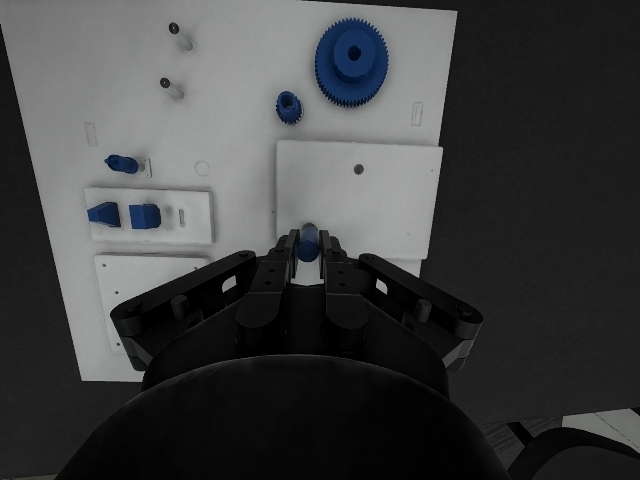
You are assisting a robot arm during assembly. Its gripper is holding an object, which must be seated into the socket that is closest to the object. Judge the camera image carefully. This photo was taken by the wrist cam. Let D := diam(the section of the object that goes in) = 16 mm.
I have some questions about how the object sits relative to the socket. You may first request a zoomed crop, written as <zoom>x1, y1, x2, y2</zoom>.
<zoom>260, 190, 360, 290</zoom>
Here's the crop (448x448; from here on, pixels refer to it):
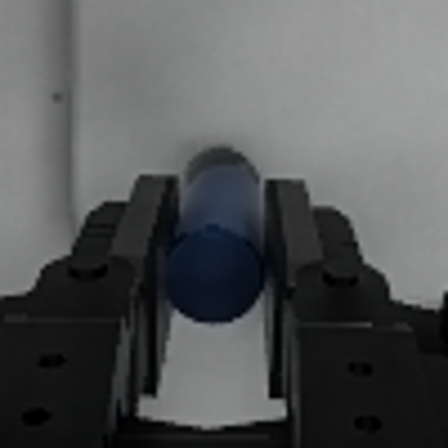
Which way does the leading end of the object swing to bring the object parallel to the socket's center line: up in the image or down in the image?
down
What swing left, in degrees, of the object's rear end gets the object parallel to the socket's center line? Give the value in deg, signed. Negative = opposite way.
0
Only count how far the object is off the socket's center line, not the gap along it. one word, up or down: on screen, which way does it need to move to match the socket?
up
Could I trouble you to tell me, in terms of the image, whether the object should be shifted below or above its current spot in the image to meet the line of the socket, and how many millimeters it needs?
Above, 1.9 mm
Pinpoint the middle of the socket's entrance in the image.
(220, 186)
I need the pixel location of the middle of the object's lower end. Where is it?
(225, 202)
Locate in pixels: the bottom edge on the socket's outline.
(220, 225)
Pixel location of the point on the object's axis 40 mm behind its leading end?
(217, 258)
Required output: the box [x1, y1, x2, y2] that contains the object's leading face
[186, 164, 264, 239]
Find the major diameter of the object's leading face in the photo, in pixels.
77 px
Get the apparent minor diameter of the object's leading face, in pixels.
75 px
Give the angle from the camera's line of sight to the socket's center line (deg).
9 degrees
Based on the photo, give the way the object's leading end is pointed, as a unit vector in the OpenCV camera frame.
[-0.01, -0.26, 0.97]
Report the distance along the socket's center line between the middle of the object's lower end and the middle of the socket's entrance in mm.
Can't tell exactly when looking along the axis: roughly 0 to 13 mm. A look from the side would help.
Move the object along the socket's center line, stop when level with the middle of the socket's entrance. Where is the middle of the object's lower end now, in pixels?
(226, 195)
